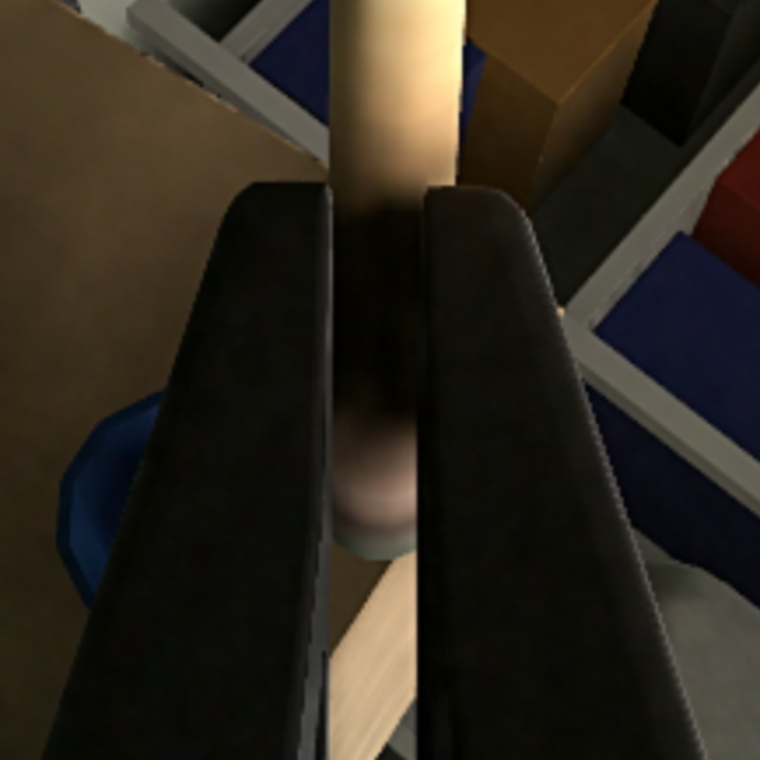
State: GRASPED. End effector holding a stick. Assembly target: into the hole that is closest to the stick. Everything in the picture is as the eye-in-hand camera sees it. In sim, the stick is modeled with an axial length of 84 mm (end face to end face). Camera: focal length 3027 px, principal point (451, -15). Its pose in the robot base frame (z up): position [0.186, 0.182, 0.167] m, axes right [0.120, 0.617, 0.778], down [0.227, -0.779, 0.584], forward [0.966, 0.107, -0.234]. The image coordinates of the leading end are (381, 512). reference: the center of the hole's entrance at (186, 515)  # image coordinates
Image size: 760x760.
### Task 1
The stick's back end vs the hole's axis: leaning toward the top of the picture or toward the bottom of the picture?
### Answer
up
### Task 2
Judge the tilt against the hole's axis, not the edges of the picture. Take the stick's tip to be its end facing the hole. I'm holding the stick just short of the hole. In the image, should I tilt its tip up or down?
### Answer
Up
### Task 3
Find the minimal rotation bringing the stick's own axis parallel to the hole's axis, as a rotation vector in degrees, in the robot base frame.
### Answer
[3, 14, 20]
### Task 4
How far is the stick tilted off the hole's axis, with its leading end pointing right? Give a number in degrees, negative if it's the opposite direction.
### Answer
-1.5
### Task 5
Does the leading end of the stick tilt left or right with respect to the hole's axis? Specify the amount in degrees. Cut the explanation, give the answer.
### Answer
1.5 degrees left
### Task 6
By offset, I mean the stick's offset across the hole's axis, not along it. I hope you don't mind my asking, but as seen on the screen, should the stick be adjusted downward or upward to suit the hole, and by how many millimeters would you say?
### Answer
Upward, 0.7 mm
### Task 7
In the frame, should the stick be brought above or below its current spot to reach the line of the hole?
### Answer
Above
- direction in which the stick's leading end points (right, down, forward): [-0.03, 0.72, 0.69]
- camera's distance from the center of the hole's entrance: 13.1 cm
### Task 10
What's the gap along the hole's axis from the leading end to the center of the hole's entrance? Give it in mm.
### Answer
Can't tell exactly from nearly end-on: about 0 to 14 mm. A side view would settle it.
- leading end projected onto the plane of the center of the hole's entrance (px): (382, 533)
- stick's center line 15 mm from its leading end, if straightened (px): (376, 422)
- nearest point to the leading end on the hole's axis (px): (179, 494)
